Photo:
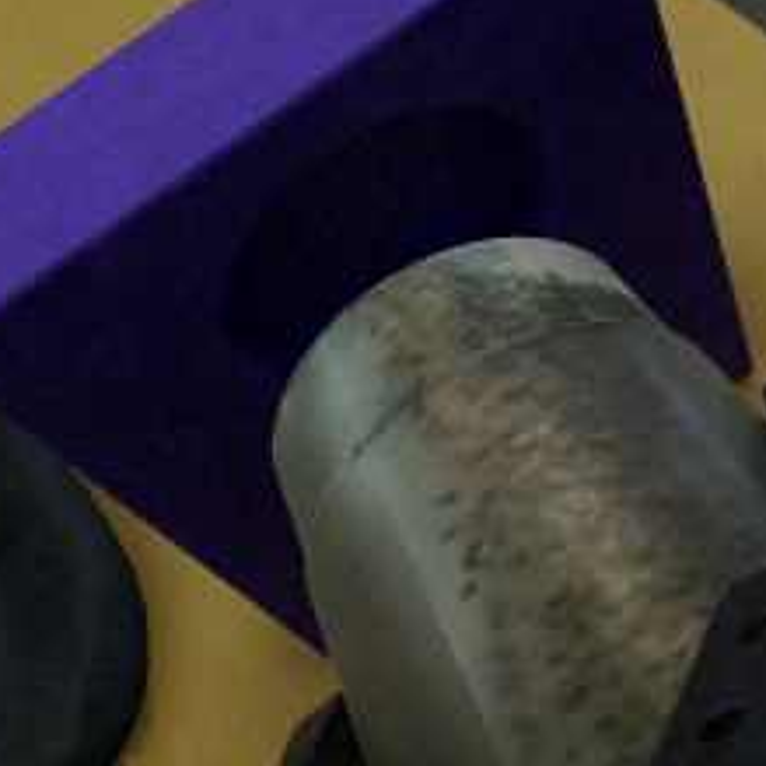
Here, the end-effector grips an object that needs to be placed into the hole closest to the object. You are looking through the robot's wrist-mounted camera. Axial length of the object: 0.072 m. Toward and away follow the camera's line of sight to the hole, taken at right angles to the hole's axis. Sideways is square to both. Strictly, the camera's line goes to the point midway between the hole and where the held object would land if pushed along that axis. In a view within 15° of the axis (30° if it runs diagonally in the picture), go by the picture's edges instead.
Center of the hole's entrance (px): (399, 263)
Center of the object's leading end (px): (451, 383)
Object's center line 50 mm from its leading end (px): (660, 717)
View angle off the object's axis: 54 degrees
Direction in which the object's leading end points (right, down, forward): [-0.43, -0.69, 0.58]
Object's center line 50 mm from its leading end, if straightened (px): (684, 713)
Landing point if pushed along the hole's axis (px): (362, 258)

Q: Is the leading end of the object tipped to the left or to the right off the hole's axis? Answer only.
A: Right

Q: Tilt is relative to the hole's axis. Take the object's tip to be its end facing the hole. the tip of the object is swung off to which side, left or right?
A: right

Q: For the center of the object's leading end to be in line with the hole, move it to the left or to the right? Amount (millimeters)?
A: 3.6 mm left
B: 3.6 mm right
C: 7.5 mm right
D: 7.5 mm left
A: B

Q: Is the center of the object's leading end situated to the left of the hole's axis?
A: Yes

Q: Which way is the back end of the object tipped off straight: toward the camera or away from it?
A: The back end is tipped toward the camera.

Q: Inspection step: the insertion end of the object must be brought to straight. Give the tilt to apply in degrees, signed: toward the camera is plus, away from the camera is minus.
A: 4°

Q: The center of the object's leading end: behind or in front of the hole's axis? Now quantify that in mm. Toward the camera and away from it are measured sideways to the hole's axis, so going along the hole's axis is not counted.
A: In front, 5.8 mm
